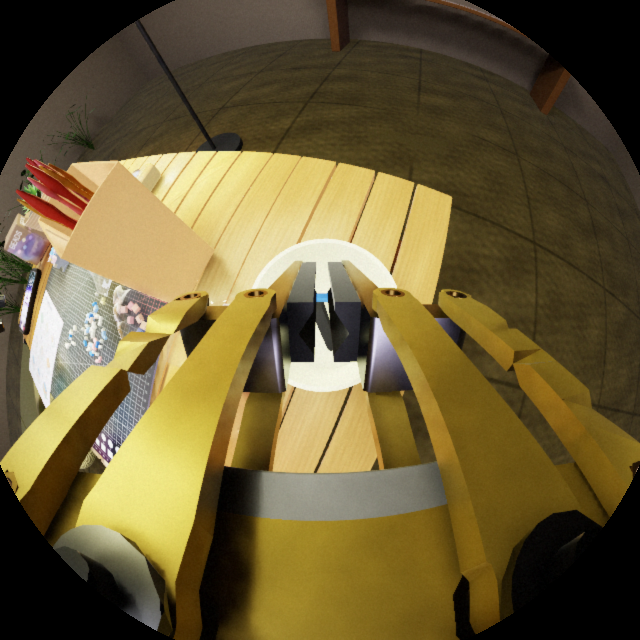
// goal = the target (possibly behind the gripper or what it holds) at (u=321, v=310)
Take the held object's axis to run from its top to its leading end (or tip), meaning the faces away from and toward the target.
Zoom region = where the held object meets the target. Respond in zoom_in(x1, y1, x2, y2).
zoom_in(190, 150, 470, 430)
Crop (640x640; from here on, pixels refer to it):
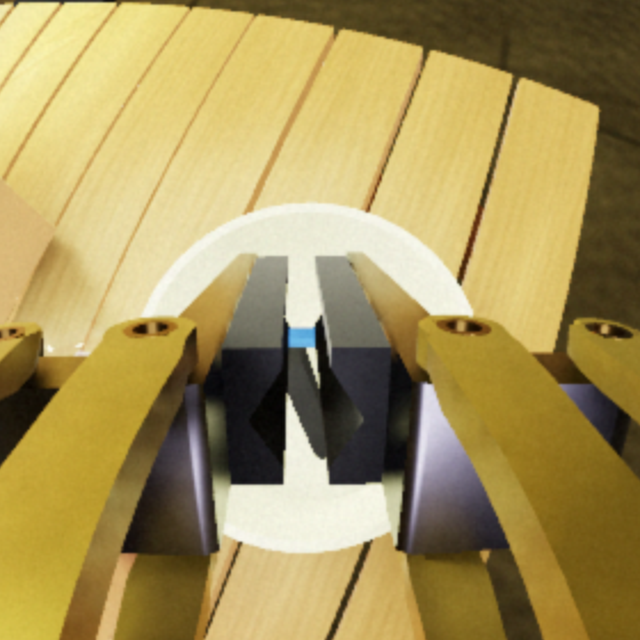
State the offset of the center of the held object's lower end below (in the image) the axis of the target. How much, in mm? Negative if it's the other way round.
-5.4
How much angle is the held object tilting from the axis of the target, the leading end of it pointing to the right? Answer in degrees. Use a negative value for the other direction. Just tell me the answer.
-6
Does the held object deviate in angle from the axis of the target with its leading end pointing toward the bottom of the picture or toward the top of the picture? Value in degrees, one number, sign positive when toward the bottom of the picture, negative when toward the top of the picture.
0
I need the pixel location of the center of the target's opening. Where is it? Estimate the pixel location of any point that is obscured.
(301, 366)
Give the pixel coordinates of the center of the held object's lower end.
(301, 339)
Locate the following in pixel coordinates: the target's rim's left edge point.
(139, 370)
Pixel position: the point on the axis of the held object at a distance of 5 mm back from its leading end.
(301, 334)
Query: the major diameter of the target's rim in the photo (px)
334
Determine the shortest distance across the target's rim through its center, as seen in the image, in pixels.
324
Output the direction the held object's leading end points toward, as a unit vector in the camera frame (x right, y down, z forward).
[0.01, 0.18, 0.98]
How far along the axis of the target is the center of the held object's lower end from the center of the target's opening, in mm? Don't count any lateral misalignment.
Can't tell exactly when looking along the axis: about 4 to 19 mm. A look from the side would settle it.
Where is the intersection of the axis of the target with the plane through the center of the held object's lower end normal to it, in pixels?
(298, 360)
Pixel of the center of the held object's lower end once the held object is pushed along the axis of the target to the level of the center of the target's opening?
(304, 346)
